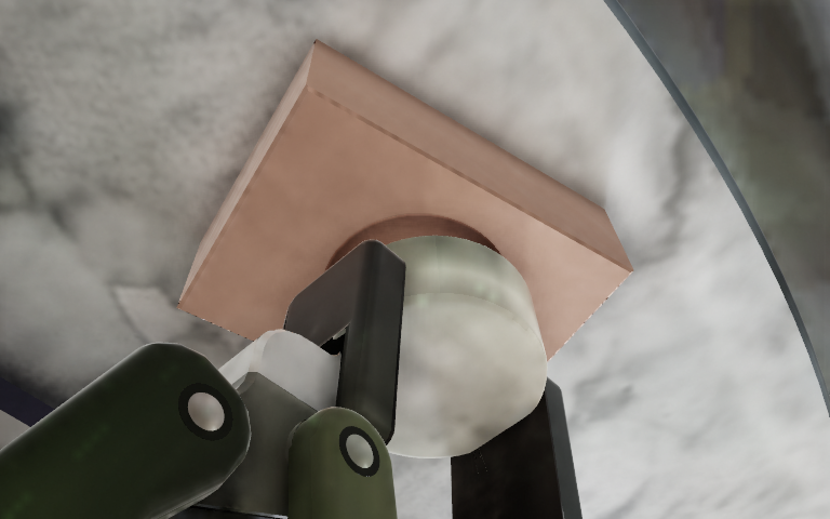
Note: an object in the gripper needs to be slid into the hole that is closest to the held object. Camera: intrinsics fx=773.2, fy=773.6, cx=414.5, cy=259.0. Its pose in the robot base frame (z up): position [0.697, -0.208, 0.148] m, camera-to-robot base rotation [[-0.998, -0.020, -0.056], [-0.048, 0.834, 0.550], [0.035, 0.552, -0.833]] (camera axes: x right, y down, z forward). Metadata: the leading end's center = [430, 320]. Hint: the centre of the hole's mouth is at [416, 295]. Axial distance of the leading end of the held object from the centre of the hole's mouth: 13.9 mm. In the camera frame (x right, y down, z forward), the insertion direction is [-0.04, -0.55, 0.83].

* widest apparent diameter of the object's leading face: 205 px
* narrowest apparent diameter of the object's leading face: 159 px
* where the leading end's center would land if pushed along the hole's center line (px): [426, 276]
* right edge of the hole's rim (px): [511, 288]
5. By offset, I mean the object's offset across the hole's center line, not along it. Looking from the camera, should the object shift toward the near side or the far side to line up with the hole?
Far side
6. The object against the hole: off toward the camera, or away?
toward the camera
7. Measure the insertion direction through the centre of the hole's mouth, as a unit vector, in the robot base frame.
[0.00, 0.00, -1.00]
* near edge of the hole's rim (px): [409, 213]
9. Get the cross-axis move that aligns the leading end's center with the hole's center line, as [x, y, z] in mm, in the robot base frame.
[1.8, 4.6, 0.0]
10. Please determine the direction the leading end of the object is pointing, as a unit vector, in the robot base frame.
[0.00, -0.02, -1.00]
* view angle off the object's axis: 39°
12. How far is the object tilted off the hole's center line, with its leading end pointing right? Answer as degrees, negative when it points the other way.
0
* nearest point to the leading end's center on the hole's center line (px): [419, 340]
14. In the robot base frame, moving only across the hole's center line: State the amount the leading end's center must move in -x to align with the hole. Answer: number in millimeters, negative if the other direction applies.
-1.8
